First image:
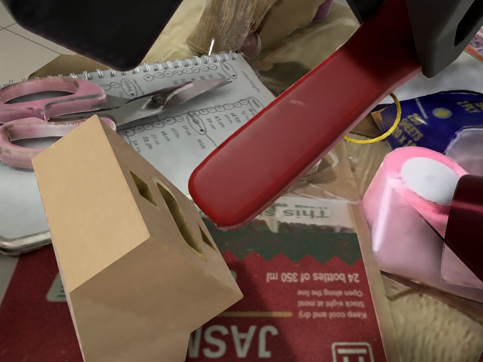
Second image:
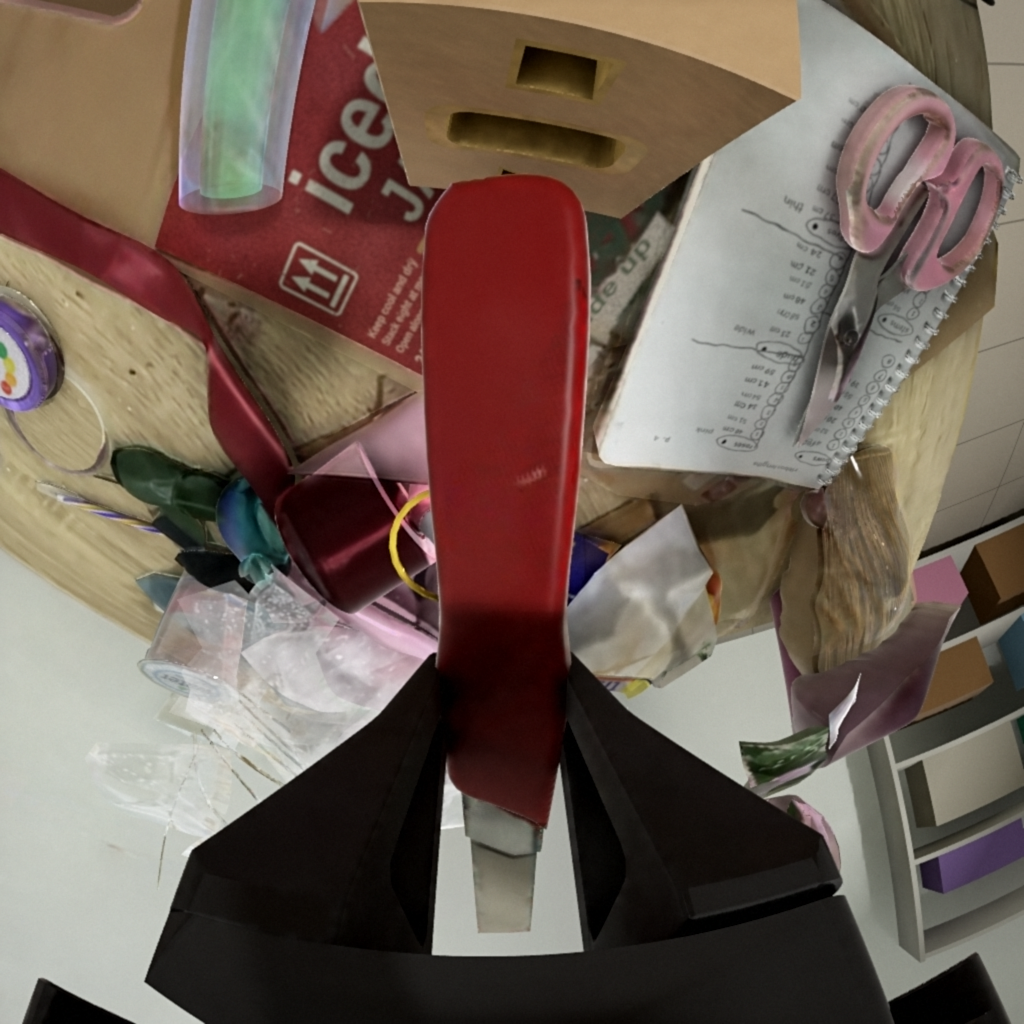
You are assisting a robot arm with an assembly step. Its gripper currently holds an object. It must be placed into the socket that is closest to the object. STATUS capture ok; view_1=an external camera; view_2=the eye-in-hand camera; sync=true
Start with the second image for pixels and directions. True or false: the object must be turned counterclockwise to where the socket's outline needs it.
False

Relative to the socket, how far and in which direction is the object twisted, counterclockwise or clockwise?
It's twisted 17° counterclockwise.

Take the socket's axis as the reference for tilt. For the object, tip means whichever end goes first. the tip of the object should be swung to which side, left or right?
right

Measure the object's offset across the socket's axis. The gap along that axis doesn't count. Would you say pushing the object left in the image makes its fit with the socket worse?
Yes

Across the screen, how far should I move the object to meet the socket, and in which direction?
3.5 mm to the right

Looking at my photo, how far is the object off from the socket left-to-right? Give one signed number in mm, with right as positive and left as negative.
-3.5 mm

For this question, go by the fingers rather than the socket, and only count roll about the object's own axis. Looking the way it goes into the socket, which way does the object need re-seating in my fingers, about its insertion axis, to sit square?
Clockwise

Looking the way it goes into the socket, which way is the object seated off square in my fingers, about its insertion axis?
Counterclockwise

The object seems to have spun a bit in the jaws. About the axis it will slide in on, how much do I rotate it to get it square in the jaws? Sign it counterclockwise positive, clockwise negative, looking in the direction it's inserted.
-13°

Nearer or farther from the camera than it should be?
farther
